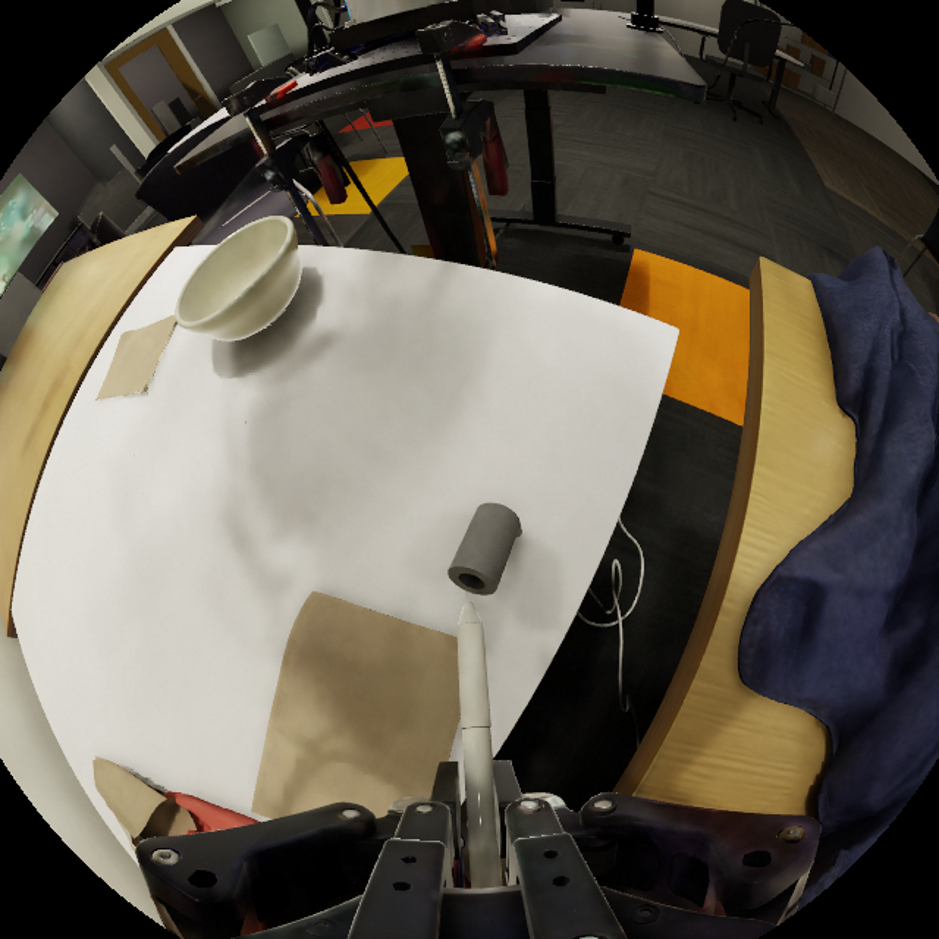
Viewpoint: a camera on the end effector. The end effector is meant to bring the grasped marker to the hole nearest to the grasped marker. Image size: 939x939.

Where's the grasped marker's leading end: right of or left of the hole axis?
right
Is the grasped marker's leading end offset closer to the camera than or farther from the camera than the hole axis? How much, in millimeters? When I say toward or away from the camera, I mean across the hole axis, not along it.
0.0 mm
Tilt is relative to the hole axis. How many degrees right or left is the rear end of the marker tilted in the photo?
23° right.
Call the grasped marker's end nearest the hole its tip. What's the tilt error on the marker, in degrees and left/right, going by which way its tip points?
23° left
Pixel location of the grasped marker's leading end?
(468, 602)
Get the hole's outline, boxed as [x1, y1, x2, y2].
[458, 573, 485, 589]
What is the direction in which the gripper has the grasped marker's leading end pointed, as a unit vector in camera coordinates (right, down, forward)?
[-0.05, -0.71, 0.71]
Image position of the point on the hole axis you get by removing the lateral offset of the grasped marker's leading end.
(463, 600)
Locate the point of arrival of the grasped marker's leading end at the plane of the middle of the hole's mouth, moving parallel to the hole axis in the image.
(476, 583)
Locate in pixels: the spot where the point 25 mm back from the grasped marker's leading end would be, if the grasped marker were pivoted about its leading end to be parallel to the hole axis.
(445, 656)
